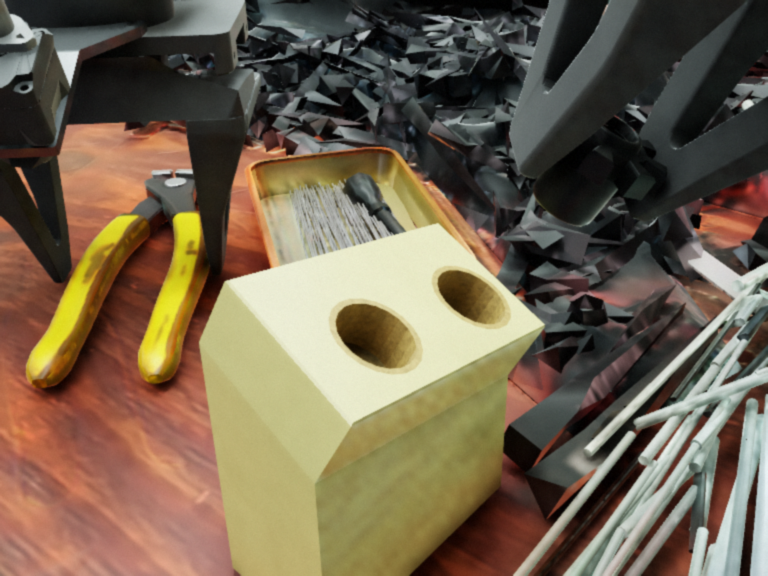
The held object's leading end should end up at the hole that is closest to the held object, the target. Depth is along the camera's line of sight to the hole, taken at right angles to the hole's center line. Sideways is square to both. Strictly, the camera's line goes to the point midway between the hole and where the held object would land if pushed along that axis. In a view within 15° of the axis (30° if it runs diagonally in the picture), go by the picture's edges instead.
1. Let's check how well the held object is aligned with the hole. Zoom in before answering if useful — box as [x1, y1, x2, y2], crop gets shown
[340, 40, 760, 460]
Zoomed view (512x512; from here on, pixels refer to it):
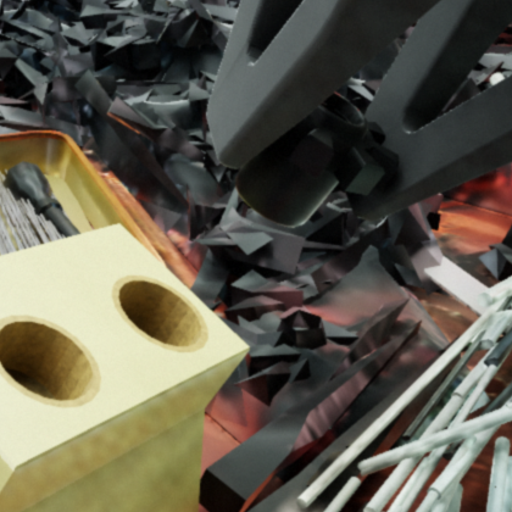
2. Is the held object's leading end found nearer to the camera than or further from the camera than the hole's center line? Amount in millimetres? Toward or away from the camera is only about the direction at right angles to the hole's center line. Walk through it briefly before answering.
Leading end at (267, 202), hole at (160, 312)
Gap along the axis ≈ 34.3 mm
Pushed straight in, it lands at (169, 343)
Its miss has a component of 20.1 px nearer to the camera
Scale that way ≈ 2.82 px/mm
Offset = 20.1 / 2.82 = 7.1 mm
So: 7.1 mm nearer
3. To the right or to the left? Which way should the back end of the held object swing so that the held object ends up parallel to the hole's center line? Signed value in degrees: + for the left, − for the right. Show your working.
Leading end at (267, 202)
20 mm back along its center line: (338, 105)
If it were straight, that would be at (336, 104)
The difference has a component of 2.7 px to the right
At about 6.44 px/mm, that's 2.7 / 6.44 = 0.4 mm
Its back end leans asin(0.4 / 20) = 1° that way, so its leading end points to the left
So: +1
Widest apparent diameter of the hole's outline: 94 px
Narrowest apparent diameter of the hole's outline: 49 px
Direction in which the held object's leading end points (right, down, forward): [-0.43, 0.70, 0.56]
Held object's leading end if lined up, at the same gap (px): (253, 173)
